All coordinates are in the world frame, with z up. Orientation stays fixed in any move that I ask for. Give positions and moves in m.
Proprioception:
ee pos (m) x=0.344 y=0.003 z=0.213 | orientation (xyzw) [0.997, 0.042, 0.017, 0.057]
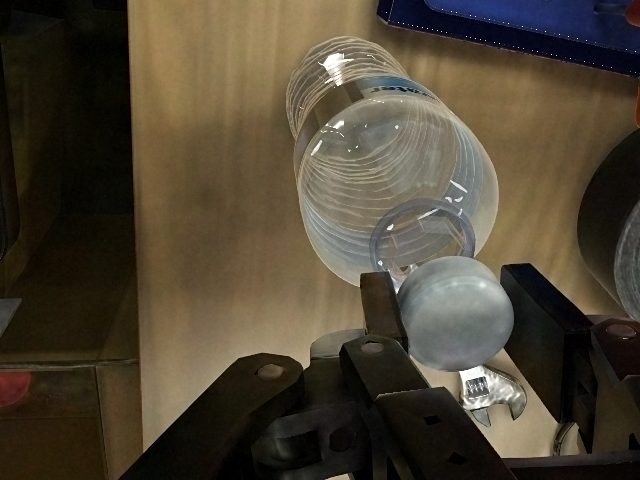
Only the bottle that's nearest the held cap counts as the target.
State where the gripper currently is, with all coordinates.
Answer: x=0.344 y=0.003 z=0.213
